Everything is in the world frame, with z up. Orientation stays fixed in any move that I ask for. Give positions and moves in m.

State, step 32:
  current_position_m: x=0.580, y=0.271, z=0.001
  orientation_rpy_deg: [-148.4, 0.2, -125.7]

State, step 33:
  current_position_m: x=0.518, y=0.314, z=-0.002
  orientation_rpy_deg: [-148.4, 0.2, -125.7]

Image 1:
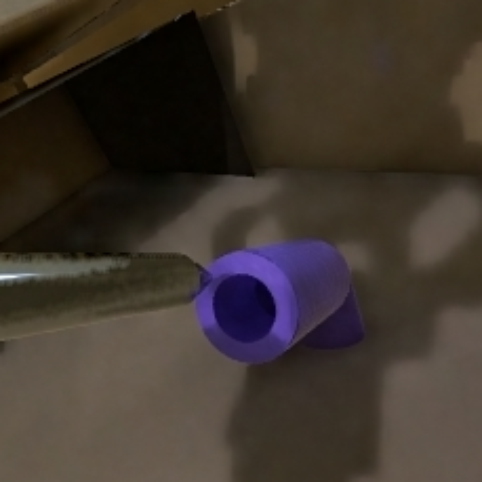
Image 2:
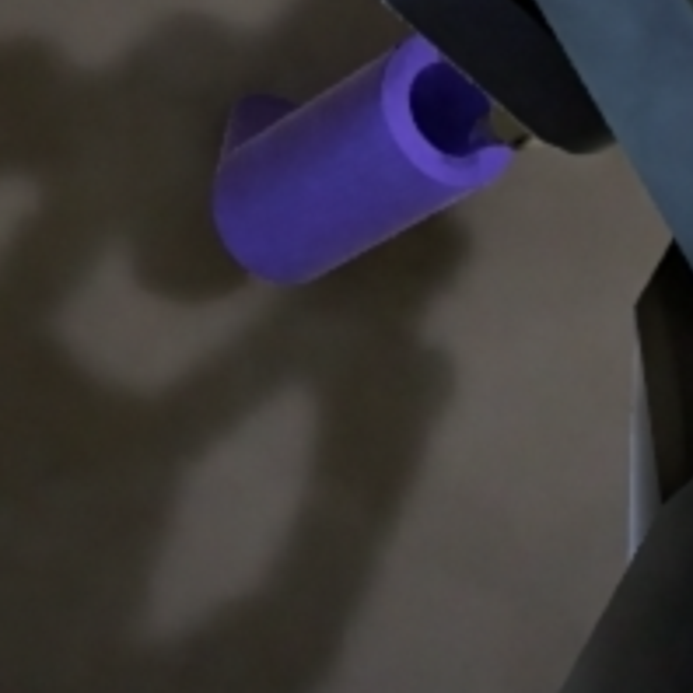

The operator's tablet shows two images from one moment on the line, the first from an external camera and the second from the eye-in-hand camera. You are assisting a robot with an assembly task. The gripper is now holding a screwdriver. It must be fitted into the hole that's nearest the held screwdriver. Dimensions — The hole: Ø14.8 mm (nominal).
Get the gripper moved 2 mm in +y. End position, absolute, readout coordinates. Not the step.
x=0.518, y=0.316, z=-0.002
